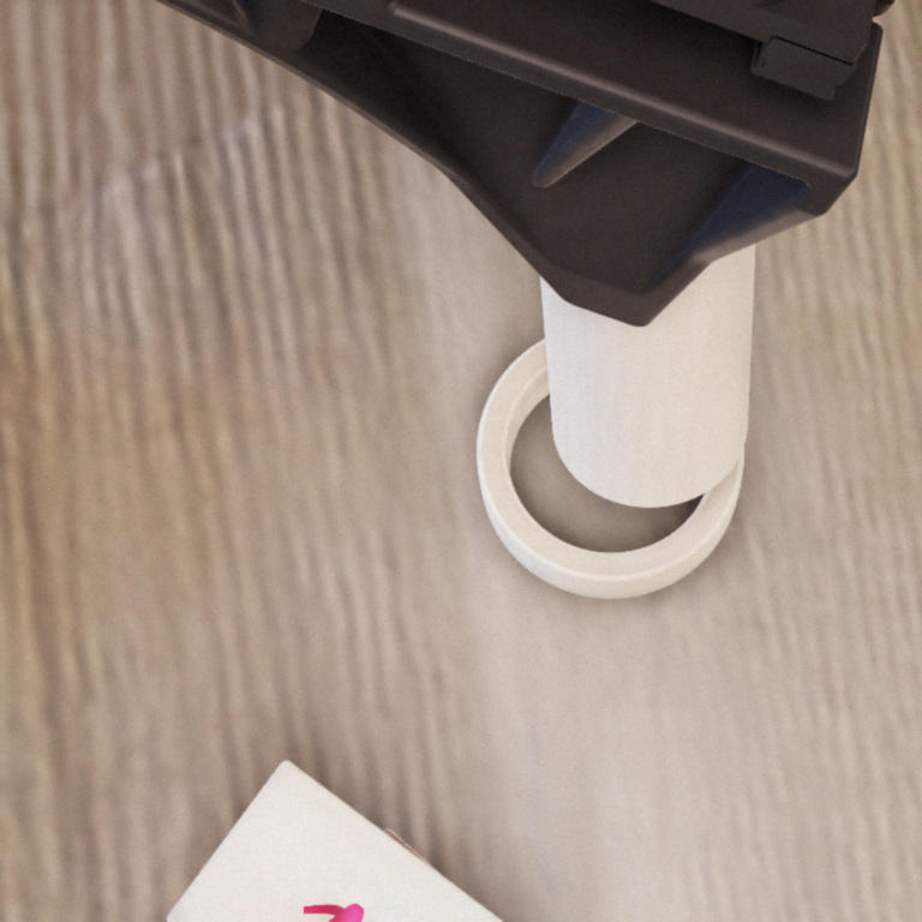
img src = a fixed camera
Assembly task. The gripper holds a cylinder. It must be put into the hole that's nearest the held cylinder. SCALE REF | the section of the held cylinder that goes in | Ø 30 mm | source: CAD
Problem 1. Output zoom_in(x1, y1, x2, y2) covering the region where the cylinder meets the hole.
zoom_in(290, 190, 860, 760)
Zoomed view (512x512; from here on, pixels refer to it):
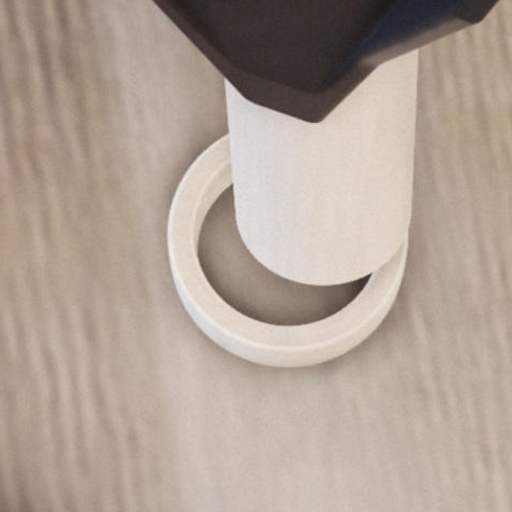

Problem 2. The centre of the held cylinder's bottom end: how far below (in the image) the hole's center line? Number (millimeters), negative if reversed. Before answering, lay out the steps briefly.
Leading end at [323, 208], hole at [287, 233]
Gap along the axis ≈ 9.4 mm
Pushed straight in, it lands at [322, 222]
Its miss has a component of 10.3 px up in the image
Scale that way ≈ 5.54 px/mm
Offset = 10.3 / 5.54 = 1.9 mm
So: -1.9

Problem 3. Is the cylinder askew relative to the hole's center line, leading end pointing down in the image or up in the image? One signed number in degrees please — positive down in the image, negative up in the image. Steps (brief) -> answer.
Leading end at [323, 208]
20 mm back along its center line: [322, 147]
If it were straight, that would be at [325, 177]
The difference has a component of 31.9 px up in the image
At about 5.89 px/mm, that's 31.9 / 5.89 = 5.4 mm
Its tail end leans asin(5.4 / 20) = 16° that way, so its leading end points down in the image
So: 16
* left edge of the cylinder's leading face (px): [235, 210]
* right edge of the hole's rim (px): [384, 231]
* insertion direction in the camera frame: [0.05, 0.24, 0.97]
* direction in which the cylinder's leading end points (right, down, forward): [0.07, 0.49, 0.87]
